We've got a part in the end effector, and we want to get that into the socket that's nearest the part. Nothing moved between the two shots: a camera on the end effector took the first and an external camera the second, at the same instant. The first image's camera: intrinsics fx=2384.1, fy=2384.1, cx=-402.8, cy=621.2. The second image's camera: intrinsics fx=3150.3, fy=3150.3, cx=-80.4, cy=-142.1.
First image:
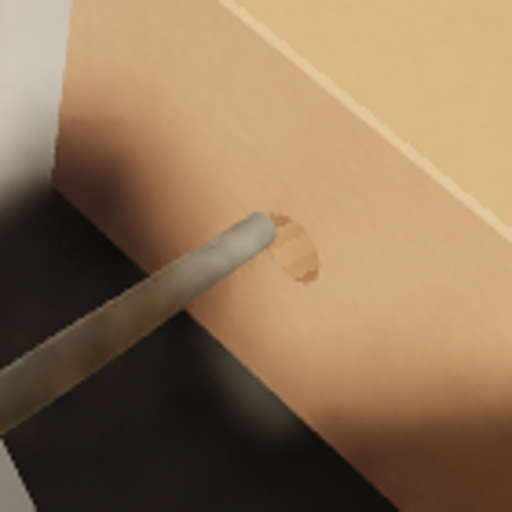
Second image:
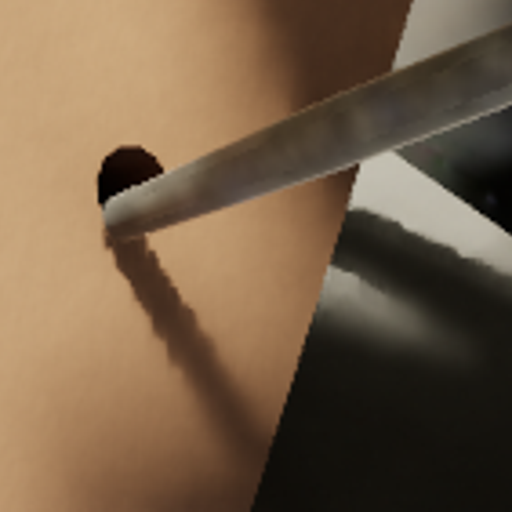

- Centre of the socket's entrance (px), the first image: (293, 249)
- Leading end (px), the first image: (262, 228)
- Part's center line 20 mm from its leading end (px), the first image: (82, 348)
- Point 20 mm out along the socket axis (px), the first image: (95, 362)
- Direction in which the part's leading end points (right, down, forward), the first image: [0.79, -0.52, 0.33]
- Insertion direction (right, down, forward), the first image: [0.84, -0.48, 0.24]
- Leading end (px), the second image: (120, 219)
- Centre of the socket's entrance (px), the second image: (133, 190)
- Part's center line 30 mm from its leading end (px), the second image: (431, 96)
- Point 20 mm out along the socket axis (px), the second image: (332, 147)
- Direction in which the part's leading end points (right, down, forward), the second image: [-0.54, 0.32, 0.78]
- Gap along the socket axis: 1.0 mm
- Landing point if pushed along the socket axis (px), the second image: (111, 221)
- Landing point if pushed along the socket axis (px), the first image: (272, 222)
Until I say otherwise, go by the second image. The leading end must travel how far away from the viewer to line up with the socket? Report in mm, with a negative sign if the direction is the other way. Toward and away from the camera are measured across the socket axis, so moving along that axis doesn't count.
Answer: 2.3
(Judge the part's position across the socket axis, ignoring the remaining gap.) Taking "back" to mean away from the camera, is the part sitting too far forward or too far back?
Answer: too far forward
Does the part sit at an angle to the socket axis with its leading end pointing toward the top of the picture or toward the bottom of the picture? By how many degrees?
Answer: Down, 6°
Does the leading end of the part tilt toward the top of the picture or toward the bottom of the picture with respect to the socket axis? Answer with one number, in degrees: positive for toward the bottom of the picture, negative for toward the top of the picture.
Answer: 6
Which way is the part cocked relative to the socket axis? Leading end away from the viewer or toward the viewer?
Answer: Toward
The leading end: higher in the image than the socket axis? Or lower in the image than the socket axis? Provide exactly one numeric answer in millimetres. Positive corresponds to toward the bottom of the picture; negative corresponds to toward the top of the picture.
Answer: 1.6
